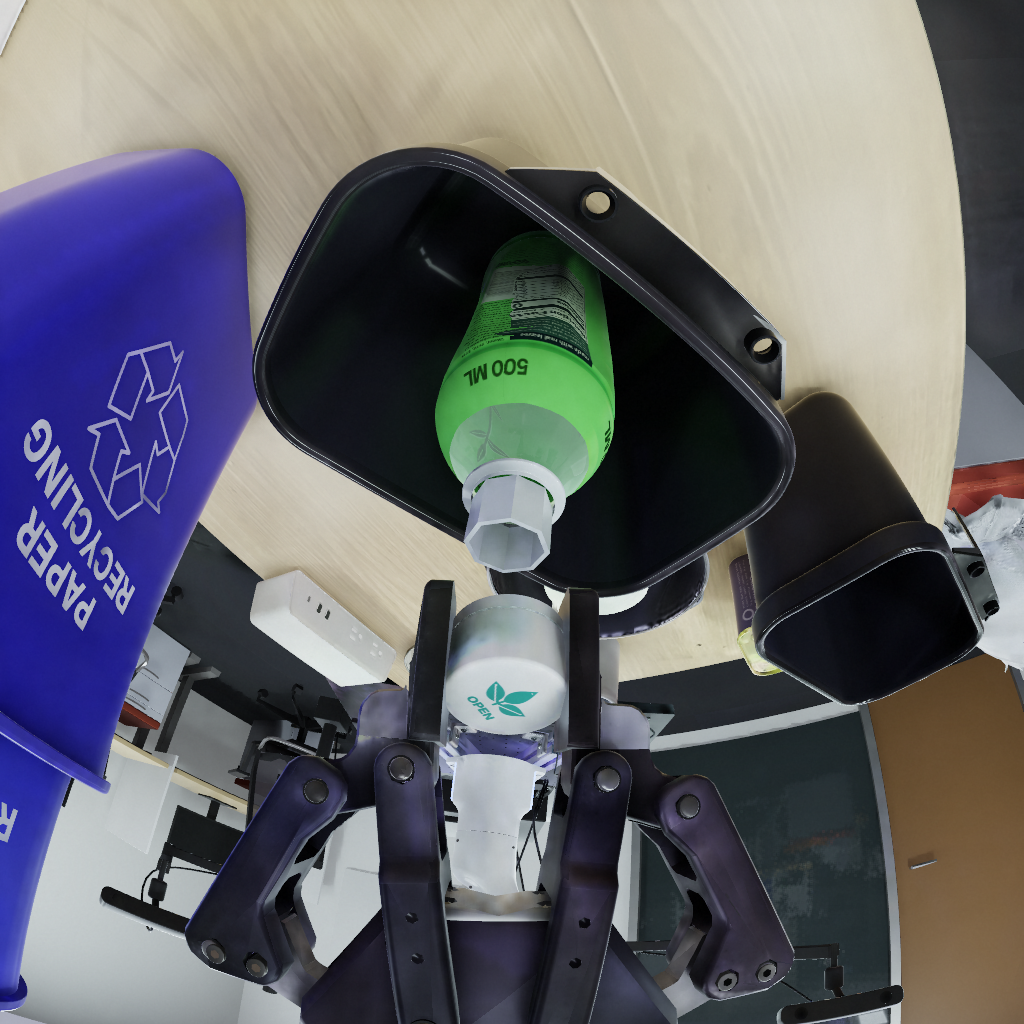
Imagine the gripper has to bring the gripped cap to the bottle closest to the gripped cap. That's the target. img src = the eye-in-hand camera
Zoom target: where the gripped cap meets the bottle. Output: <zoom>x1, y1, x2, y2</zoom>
<zoom>340, 450, 660, 770</zoom>
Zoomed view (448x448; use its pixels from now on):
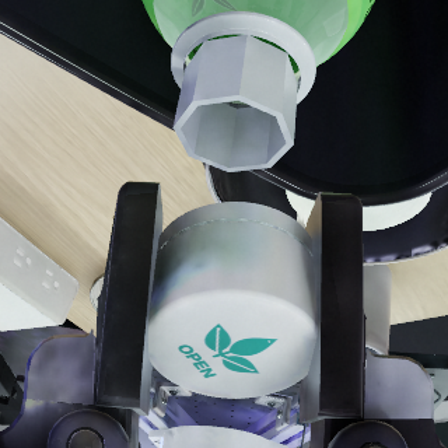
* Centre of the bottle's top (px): (233, 135)
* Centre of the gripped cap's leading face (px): (235, 260)
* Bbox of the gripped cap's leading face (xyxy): [154, 200, 316, 312]
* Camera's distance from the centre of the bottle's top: 14.7 cm
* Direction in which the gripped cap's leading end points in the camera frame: [0.01, -0.54, 0.84]
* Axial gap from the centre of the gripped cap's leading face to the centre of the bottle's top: 27.2 mm
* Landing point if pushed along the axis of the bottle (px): (248, 145)
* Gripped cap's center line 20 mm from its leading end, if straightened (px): (222, 361)

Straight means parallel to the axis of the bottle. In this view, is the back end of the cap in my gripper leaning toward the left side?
No

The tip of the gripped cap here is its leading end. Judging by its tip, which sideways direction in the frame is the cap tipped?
Left

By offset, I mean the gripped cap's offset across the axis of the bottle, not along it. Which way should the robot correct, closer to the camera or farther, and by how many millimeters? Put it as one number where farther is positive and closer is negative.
-2.5 mm

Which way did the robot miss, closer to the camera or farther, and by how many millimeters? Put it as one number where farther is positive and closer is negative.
+2.5 mm

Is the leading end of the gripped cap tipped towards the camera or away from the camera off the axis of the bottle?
Away
